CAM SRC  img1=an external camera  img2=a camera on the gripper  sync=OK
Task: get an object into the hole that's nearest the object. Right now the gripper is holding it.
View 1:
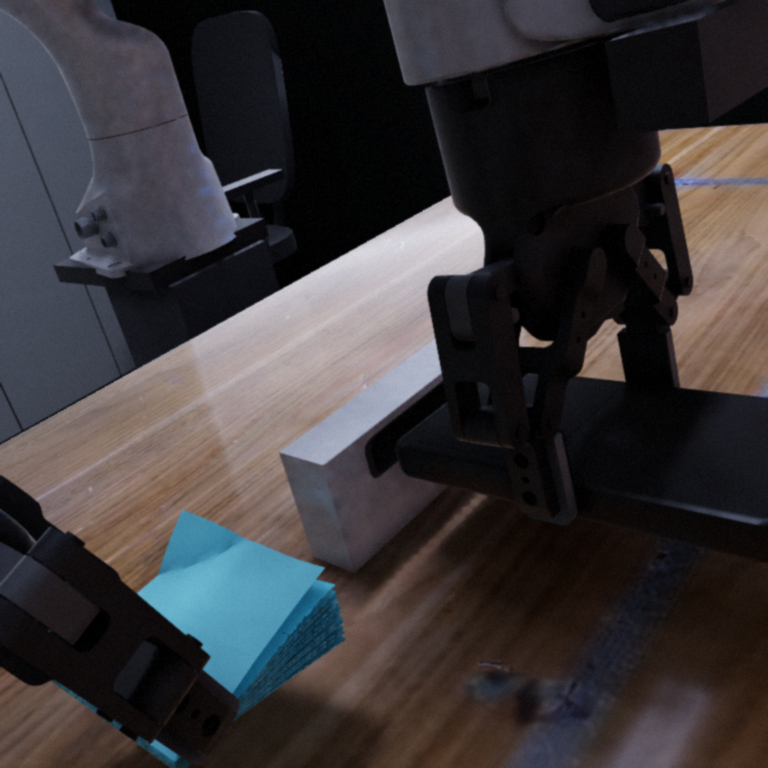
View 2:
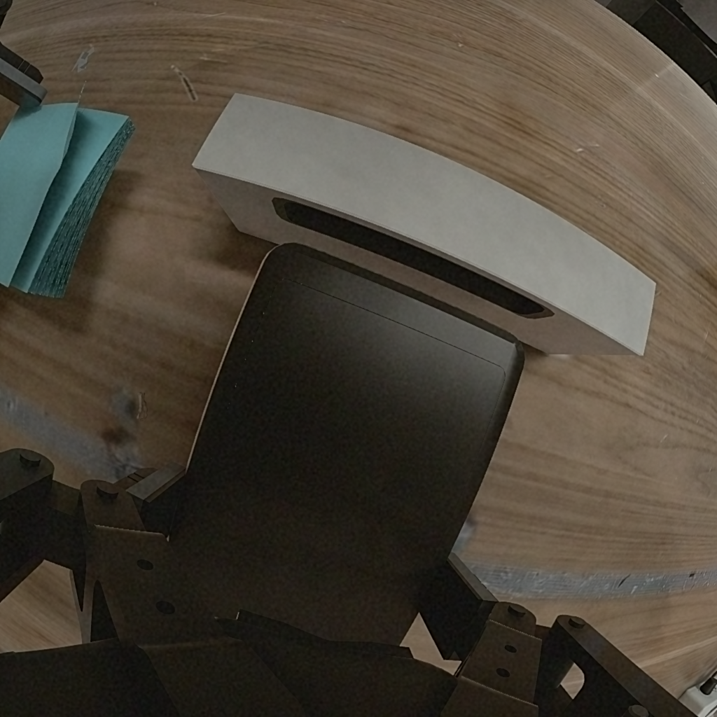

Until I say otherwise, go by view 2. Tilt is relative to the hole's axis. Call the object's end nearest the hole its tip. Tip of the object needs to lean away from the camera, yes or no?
No
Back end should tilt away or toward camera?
away
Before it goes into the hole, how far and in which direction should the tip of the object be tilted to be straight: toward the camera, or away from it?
3° toward the camera
